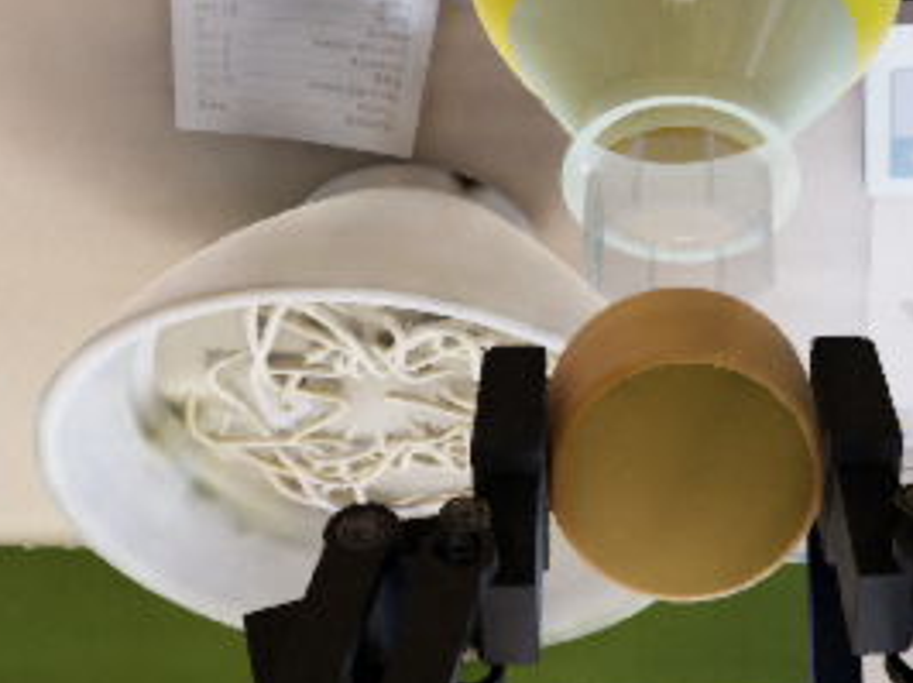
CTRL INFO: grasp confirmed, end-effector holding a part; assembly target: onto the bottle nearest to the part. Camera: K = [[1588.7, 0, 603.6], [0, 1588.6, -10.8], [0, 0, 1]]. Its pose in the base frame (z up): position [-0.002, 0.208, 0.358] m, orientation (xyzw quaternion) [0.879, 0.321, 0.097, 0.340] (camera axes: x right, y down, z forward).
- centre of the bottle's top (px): (679, 265)
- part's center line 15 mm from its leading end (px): (685, 474)
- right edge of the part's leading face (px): (811, 410)
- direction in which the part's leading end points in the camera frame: [-0.01, -0.21, 0.98]

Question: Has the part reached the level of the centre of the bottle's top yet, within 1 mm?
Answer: no
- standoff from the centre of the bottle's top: 21.4 mm
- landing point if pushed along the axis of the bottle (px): (680, 266)

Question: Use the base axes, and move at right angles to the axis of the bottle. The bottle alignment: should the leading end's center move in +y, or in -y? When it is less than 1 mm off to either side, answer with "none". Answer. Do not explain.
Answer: none

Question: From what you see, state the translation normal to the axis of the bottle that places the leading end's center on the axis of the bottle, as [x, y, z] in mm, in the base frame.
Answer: [-0.3, 0.2, 0.0]

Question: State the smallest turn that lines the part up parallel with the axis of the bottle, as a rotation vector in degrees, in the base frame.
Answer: [25, 16, 0]

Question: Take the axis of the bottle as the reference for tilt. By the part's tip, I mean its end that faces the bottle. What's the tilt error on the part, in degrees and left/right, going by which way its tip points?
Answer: 3° left

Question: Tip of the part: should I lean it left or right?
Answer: Right.

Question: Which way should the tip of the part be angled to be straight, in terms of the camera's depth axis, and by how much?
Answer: Toward the camera, 29°

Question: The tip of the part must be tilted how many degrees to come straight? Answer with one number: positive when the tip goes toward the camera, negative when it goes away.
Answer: +29°
